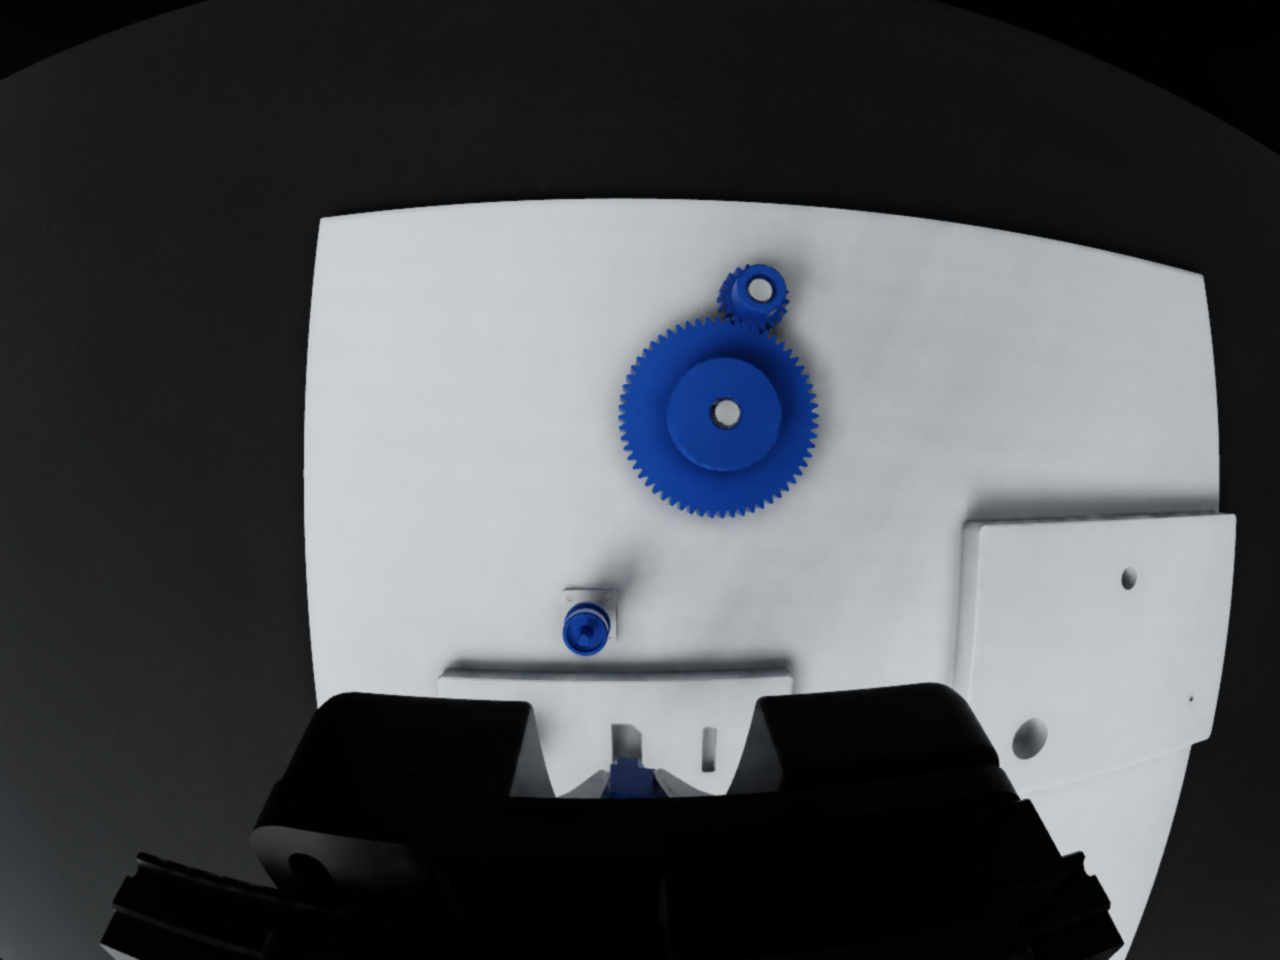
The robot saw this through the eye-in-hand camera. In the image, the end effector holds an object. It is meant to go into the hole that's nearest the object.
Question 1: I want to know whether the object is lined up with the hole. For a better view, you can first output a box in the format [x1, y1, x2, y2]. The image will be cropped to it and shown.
[530, 680, 700, 850]
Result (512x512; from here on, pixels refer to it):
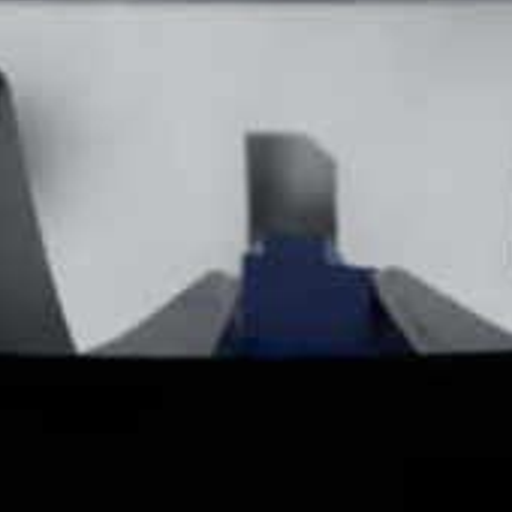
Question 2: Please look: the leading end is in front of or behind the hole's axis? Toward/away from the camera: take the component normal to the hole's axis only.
in front
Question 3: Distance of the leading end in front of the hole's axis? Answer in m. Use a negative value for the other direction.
0.0024
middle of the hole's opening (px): (292, 210)
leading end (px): (292, 310)
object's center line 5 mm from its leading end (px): (293, 334)
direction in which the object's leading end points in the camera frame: [-0.03, -0.01, 1.00]
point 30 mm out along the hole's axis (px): (294, 333)
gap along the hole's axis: 0.0297 m
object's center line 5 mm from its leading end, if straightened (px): (292, 334)
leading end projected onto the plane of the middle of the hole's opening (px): (290, 190)
